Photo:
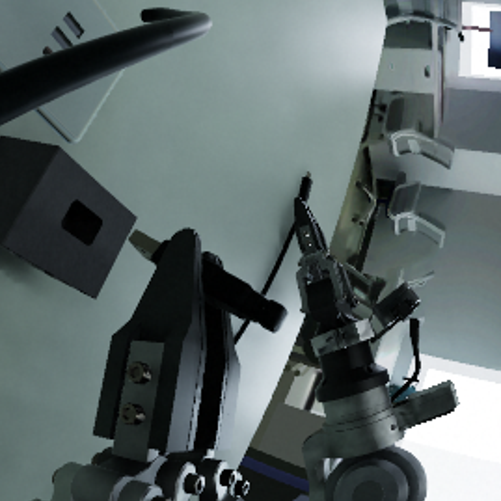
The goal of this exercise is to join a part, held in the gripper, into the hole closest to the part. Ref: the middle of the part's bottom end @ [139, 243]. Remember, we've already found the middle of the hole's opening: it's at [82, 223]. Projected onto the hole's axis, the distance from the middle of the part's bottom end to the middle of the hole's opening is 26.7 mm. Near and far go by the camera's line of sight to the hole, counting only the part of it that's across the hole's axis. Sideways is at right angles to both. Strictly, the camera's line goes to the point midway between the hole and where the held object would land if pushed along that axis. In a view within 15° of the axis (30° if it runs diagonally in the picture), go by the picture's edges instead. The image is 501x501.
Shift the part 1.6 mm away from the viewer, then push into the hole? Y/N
No. That move goes the wrong way. Swing the part's tail end 9° toward the top of the picture and 2° away from the viewer, pivoting on its leading end. Twist it 7° anticlockwise, as seen from its tail end. Move the part 1.6 mm toward the viewer. Then push it straight in.
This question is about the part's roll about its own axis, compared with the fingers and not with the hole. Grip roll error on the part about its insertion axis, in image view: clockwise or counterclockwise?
clockwise
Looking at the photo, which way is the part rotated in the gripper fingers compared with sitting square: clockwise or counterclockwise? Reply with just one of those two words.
clockwise
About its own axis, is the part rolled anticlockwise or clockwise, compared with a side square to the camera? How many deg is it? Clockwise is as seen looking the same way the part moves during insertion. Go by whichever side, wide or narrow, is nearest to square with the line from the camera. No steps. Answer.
13° clockwise
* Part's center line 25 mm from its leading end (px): [197, 276]
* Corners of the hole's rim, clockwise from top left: [75, 197], [104, 221], [90, 247], [59, 225]
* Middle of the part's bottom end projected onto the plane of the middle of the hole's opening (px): [85, 224]
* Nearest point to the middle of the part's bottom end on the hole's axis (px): [136, 242]
